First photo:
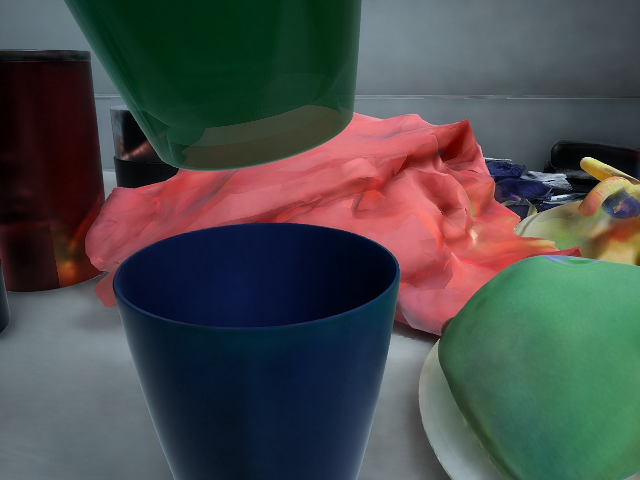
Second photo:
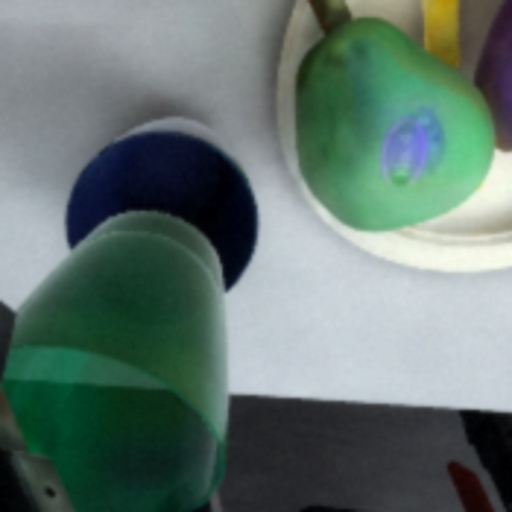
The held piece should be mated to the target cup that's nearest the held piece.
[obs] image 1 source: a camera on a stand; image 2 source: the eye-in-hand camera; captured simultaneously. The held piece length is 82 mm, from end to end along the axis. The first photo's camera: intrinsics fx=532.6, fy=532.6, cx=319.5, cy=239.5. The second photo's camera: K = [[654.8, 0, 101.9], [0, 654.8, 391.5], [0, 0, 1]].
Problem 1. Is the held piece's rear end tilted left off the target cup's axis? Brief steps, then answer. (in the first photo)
Leading end at (257, 133)
30 mm back along its center line: (227, 9)
If it were straight, that would be at (251, 7)
The difference has a component of 23.0 px left
At about 4.25 px/mm, that's 23.0 / 4.25 = 5.4 mm
Its rear end leans asin(5.4 / 30) = 10° that way, so its leading end points right
Final answer: yes
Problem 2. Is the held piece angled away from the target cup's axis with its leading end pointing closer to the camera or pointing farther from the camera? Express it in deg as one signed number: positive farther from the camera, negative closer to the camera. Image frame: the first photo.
+10
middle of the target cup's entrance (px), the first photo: (261, 265)
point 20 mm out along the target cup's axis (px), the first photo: (257, 196)
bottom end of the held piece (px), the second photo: (151, 270)
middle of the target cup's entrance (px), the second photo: (160, 231)
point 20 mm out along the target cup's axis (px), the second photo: (154, 251)
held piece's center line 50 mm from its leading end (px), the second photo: (117, 368)
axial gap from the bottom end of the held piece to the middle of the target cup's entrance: 37.0 mm
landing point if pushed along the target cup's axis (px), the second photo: (161, 231)
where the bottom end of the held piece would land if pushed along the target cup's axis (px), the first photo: (263, 265)
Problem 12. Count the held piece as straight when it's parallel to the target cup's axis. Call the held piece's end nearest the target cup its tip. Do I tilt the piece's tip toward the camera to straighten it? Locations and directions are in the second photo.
No.
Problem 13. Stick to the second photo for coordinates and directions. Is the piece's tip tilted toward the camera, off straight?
Yes.
